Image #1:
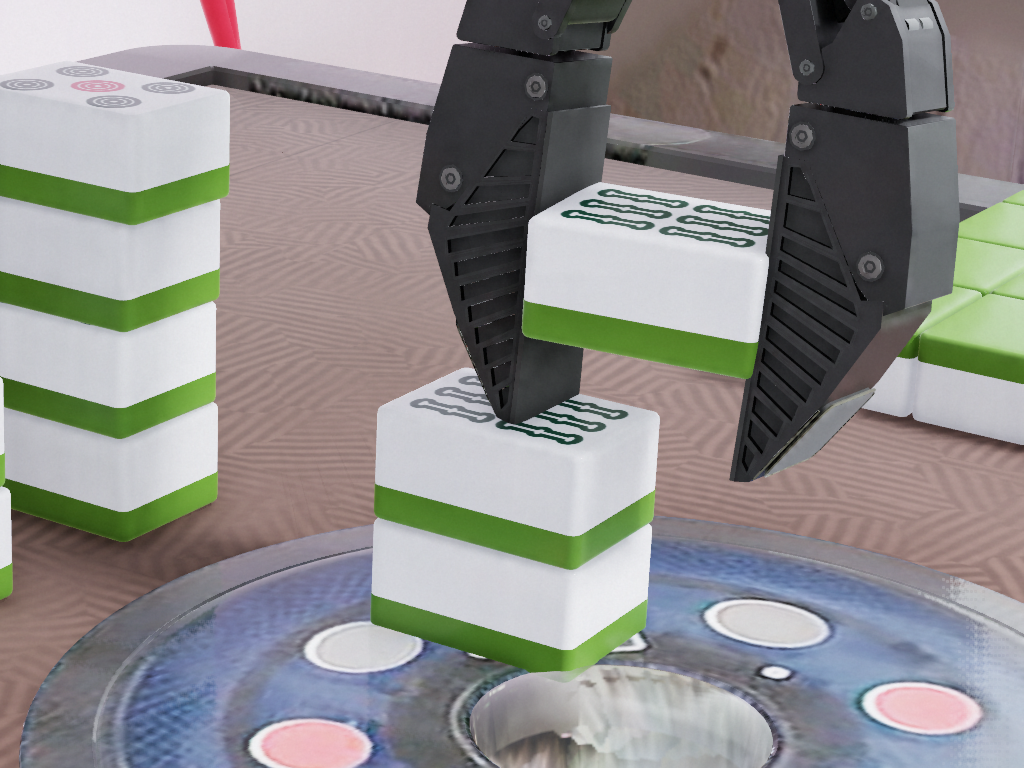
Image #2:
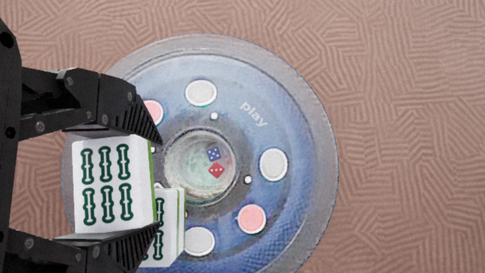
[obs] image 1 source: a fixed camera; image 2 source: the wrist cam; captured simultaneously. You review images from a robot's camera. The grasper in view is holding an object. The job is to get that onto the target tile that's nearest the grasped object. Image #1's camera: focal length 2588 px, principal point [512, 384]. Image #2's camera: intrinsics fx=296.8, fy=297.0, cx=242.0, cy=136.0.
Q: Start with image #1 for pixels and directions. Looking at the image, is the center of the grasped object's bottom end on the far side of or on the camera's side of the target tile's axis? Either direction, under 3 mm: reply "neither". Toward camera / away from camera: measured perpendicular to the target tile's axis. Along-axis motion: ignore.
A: Camera's side
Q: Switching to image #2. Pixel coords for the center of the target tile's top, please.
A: [144, 228]
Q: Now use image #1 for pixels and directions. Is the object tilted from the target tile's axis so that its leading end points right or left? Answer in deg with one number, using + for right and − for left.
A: 0
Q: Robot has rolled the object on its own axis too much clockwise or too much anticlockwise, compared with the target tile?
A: anticlockwise
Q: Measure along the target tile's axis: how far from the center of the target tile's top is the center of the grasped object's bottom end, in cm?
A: 2.05 cm
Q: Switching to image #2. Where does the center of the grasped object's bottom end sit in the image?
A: [125, 183]
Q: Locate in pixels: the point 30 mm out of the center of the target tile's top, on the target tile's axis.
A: [126, 237]
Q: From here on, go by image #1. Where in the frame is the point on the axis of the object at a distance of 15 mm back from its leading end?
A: [670, 265]
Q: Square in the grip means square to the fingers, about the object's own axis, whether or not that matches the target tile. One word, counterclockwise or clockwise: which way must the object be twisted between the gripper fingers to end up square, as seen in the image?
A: clockwise
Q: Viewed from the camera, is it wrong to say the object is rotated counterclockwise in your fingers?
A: No
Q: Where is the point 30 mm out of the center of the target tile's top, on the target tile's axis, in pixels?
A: [526, 270]
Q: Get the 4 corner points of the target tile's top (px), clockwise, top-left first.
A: [372, 406], [464, 363], [665, 411], [580, 458]
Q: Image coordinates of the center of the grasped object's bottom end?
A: [665, 336]
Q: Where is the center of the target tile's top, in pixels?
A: [519, 408]
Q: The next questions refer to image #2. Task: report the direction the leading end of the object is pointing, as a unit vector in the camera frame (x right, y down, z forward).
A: [0.00, 0.15, 0.99]
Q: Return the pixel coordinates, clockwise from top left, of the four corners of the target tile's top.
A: [119, 190], [172, 190], [170, 267], [115, 268]
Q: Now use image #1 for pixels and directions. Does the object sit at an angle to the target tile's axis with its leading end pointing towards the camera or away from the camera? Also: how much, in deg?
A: 1 deg away
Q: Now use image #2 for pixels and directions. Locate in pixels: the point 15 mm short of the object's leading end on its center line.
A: [114, 183]
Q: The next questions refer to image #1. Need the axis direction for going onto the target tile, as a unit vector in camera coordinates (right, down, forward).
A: [-0.05, 0.95, 0.32]
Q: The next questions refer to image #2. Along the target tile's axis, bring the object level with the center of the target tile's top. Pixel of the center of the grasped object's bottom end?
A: [137, 183]
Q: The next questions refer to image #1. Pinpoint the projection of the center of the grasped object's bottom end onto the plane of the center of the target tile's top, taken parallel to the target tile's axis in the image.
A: [658, 431]
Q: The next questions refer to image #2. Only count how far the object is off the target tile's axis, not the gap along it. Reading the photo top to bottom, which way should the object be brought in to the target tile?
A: Toward the bottom
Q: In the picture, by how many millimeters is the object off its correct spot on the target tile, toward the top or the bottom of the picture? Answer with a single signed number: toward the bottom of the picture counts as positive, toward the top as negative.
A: -30.3 mm
